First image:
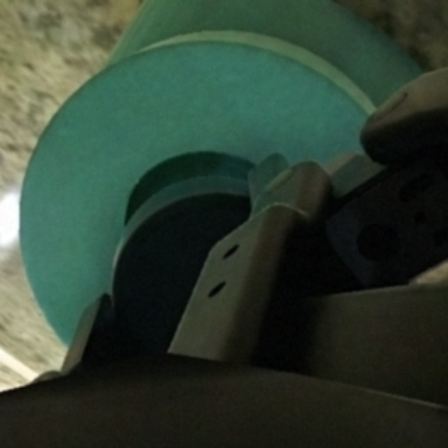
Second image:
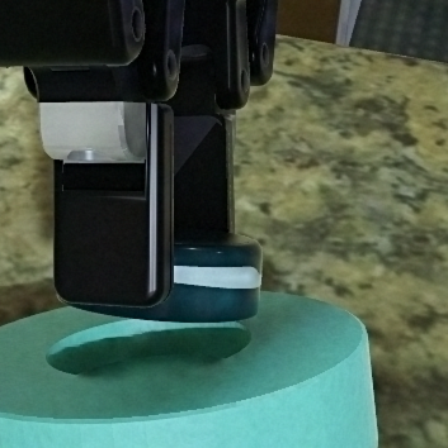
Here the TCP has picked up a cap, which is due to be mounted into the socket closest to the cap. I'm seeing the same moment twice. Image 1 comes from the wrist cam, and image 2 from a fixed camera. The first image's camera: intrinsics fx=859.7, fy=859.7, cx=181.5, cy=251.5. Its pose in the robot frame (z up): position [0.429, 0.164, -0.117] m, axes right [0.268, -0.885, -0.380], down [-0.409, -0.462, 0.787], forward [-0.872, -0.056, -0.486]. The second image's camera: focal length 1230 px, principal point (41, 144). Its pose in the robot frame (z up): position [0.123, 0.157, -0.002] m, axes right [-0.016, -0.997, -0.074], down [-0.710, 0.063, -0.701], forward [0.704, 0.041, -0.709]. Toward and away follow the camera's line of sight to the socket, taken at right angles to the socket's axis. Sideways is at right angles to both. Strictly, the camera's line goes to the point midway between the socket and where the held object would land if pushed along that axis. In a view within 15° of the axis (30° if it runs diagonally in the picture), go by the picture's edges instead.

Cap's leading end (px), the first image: (212, 270)
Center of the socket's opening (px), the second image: (147, 344)
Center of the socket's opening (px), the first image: (208, 246)
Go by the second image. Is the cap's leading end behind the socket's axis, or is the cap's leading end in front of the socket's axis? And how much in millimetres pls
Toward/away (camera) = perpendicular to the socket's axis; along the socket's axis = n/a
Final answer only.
In front, 0.9 mm
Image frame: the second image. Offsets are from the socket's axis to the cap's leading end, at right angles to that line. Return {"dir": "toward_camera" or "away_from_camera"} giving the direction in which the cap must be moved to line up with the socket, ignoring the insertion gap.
{"dir": "away_from_camera"}
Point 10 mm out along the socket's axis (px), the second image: (141, 296)
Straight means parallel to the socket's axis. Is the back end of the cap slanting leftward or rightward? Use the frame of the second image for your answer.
It slants rightward.
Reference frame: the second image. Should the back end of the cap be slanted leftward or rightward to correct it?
It should be slanted leftward.
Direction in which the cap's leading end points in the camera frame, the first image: [-0.02, -0.35, 0.94]
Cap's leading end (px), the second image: (156, 304)
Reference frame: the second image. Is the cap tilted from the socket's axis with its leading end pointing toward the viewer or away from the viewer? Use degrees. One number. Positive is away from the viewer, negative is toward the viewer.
-5
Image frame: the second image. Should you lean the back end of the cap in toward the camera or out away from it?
toward
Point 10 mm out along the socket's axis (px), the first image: (201, 262)
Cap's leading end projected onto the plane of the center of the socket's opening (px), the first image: (218, 256)
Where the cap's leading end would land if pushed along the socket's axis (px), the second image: (161, 344)
